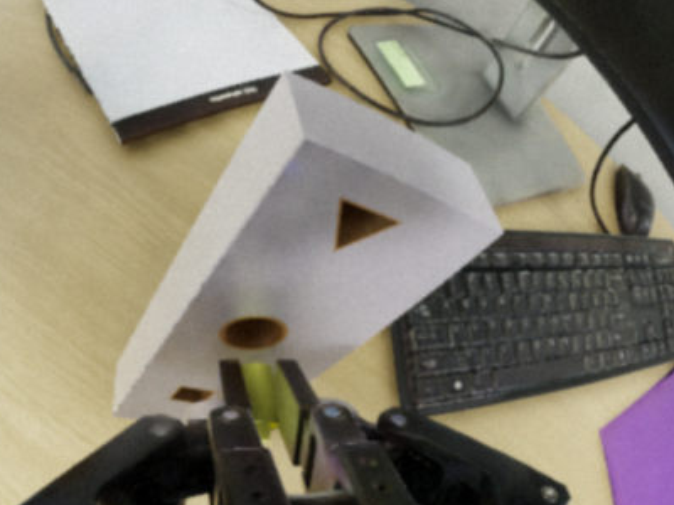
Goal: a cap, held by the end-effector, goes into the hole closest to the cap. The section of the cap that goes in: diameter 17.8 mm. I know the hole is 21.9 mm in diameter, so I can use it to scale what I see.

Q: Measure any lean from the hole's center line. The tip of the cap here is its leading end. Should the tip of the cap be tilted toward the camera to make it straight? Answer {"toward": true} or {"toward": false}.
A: {"toward": false}
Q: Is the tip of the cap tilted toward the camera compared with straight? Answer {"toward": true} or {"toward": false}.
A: {"toward": true}
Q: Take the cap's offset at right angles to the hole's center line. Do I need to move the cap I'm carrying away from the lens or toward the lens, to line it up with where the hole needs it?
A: I need to move it toward the lens.
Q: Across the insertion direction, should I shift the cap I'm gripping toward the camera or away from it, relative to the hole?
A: I should shift it toward the camera.
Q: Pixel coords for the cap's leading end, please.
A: (253, 369)
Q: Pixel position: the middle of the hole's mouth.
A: (253, 334)
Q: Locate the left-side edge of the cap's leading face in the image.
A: (234, 371)
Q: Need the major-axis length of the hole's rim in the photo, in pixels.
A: 61 px
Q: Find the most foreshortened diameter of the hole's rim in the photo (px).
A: 30 px
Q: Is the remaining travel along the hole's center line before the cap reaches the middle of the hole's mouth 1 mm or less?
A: no
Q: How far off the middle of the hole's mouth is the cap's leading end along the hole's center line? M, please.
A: 0.007 m
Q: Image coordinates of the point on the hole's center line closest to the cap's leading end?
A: (254, 351)
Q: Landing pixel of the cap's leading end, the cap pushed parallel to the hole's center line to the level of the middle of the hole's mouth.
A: (252, 353)
